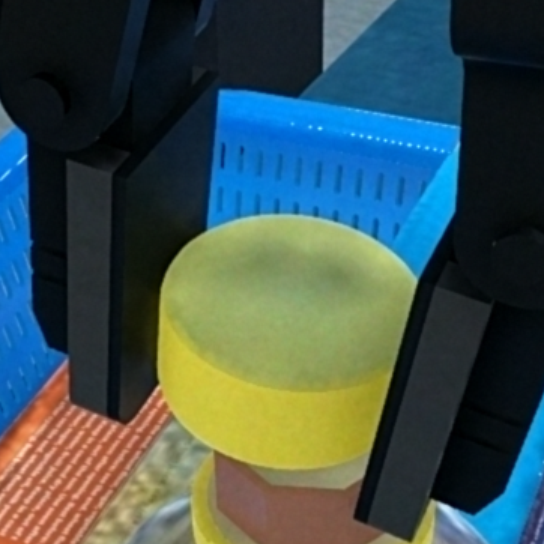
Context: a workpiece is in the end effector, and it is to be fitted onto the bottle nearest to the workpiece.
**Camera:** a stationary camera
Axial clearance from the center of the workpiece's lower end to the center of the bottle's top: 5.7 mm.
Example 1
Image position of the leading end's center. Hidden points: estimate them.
(282, 378)
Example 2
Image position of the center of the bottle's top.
(312, 427)
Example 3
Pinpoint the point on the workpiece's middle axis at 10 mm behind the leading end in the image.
(291, 316)
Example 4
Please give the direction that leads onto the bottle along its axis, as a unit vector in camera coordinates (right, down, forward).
[0.07, 0.78, 0.62]
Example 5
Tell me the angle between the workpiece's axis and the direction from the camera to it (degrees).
45
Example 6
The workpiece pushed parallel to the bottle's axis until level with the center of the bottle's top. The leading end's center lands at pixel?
(282, 415)
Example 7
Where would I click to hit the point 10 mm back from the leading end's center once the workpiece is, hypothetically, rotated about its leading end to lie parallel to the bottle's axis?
(281, 311)
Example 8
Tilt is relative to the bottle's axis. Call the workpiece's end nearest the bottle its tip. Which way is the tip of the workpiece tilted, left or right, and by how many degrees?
Left, 6 degrees
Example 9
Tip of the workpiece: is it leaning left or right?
Left.
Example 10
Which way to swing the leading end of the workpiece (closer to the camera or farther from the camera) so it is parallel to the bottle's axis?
closer
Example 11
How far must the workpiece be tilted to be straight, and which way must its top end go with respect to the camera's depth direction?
5 degrees, top end away from the camera
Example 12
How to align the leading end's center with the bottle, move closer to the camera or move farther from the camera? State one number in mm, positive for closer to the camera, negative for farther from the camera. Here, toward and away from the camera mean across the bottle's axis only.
2
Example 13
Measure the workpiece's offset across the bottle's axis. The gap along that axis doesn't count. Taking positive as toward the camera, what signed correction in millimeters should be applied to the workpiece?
+2 mm
